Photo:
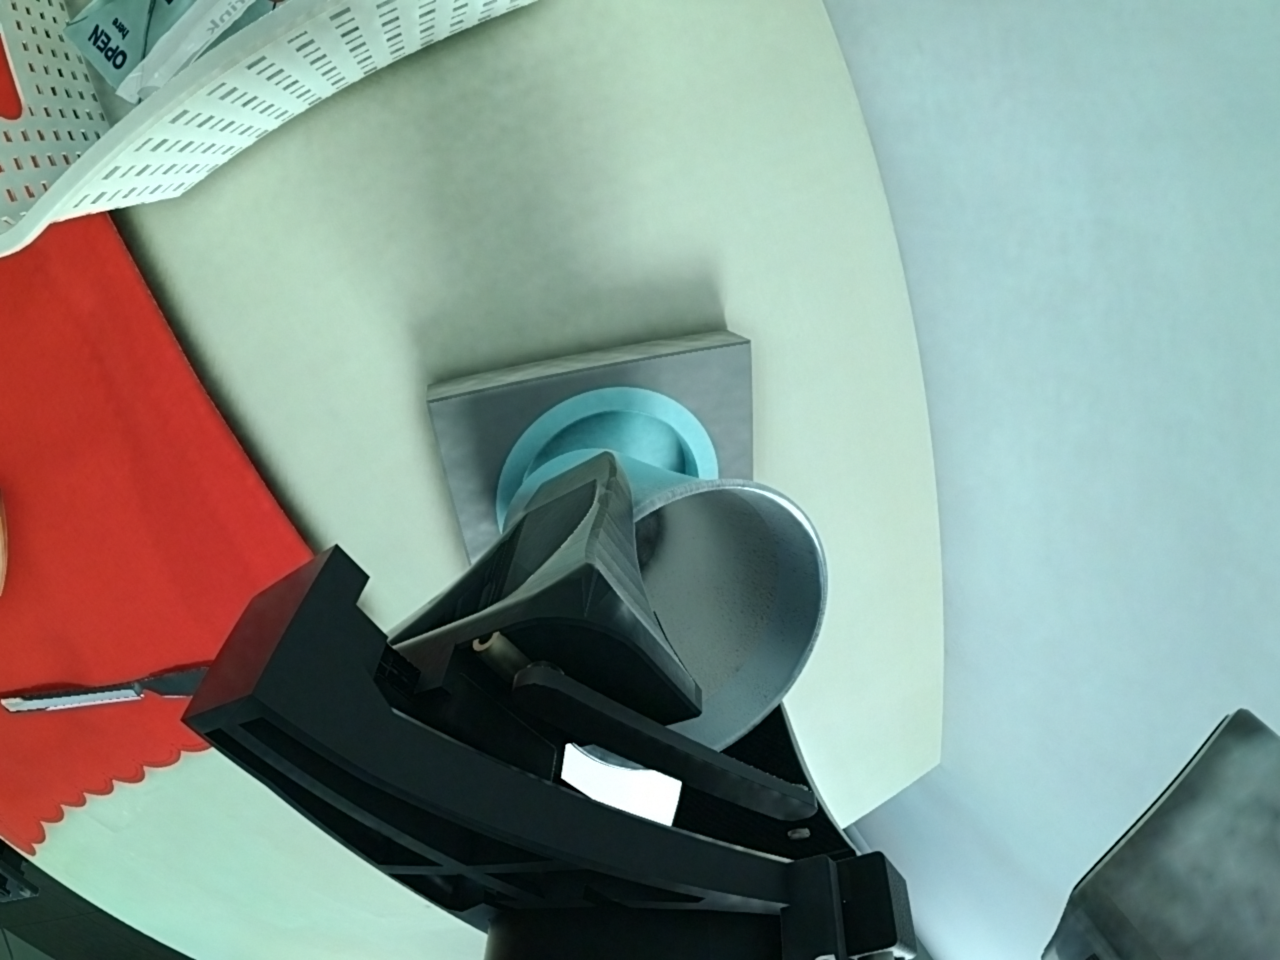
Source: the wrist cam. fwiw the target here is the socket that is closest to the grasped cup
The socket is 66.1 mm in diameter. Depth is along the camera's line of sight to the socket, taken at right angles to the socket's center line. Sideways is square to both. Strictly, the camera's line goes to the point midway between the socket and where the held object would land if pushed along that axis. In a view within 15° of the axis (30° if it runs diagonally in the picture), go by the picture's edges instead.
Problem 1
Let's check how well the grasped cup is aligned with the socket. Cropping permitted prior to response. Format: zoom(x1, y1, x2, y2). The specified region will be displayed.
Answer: zoom(390, 290, 900, 800)
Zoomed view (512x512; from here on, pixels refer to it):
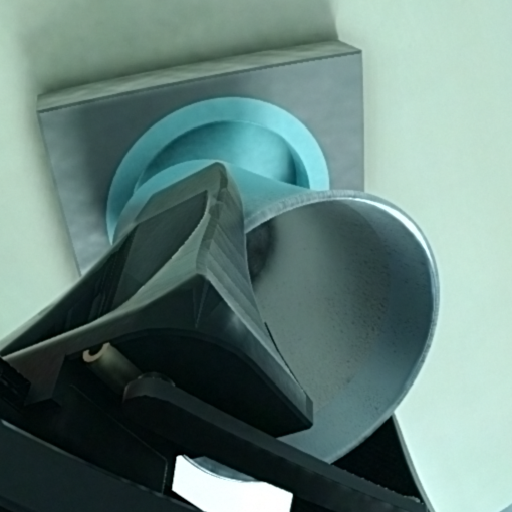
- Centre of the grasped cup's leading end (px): (194, 243)
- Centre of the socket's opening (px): (223, 210)
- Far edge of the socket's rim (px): (257, 276)
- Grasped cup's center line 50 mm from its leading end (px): (260, 304)
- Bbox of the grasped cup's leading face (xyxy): [113, 161, 269, 319]
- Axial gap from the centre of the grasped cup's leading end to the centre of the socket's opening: 7.4 mm
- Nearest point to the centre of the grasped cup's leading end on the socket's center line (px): (229, 219)
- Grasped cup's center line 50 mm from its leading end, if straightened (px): (237, 332)
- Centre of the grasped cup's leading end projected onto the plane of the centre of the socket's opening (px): (190, 233)
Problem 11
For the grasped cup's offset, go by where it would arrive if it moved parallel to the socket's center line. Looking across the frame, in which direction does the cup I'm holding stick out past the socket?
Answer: To the left.
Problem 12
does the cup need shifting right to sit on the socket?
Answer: yes
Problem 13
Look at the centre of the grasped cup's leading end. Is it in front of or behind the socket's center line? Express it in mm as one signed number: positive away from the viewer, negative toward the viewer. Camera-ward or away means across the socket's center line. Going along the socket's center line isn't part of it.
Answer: 1.8
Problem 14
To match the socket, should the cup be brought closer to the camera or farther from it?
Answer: Closer
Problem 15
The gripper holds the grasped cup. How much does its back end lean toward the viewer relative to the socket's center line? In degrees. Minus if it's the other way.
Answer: 5
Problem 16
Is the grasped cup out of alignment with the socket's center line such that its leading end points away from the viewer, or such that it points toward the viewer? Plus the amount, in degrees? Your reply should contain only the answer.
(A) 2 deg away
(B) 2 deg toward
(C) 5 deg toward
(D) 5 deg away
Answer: D
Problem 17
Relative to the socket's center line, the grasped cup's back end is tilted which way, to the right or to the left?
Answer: Right
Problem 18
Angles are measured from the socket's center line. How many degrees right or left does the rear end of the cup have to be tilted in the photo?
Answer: 11° left.
